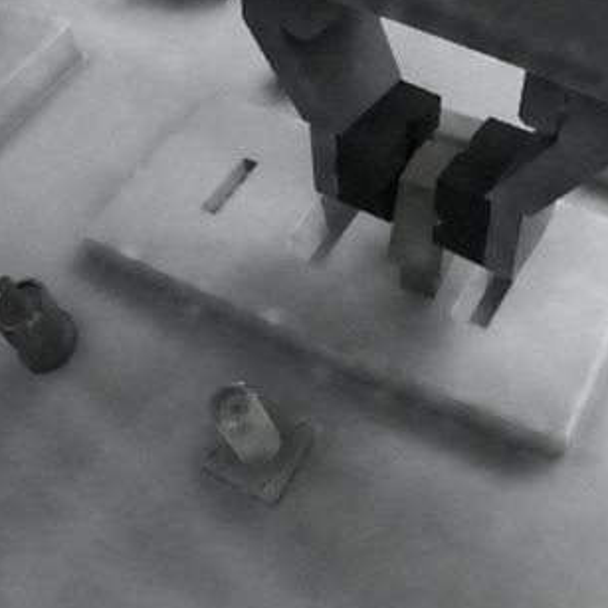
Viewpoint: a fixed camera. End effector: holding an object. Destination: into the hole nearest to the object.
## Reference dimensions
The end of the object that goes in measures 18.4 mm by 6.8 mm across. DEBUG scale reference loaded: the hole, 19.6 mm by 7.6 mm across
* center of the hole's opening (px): (490, 282)
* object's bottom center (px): (435, 255)
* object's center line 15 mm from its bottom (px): (436, 206)
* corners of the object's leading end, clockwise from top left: (437, 214), (469, 225), (434, 299), (400, 287)
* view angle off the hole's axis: 37.3°
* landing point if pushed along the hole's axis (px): (436, 261)
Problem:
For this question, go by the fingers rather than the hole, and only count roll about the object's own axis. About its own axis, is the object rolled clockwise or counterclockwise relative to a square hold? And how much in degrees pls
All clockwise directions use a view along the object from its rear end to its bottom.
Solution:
7.0° counterclockwise
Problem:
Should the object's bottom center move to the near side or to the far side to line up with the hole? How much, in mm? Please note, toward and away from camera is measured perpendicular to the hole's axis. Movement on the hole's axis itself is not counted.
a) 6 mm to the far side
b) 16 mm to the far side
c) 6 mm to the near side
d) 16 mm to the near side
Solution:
c
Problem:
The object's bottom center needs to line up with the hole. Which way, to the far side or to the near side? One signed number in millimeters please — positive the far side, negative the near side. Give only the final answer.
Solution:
-6
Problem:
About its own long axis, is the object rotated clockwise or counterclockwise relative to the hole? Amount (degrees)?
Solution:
6.1° counterclockwise
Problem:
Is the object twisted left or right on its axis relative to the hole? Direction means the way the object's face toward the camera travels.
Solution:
right
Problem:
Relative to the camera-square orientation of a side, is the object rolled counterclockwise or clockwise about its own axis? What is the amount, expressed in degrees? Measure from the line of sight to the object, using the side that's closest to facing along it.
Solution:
21.3° clockwise
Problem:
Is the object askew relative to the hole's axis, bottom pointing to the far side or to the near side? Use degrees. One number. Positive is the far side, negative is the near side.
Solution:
+4.9
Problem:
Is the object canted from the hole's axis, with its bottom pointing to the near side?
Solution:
no
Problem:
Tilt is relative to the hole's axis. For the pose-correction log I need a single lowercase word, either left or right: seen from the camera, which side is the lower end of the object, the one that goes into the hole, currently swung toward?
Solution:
left
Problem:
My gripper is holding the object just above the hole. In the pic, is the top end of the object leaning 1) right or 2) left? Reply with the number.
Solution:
1
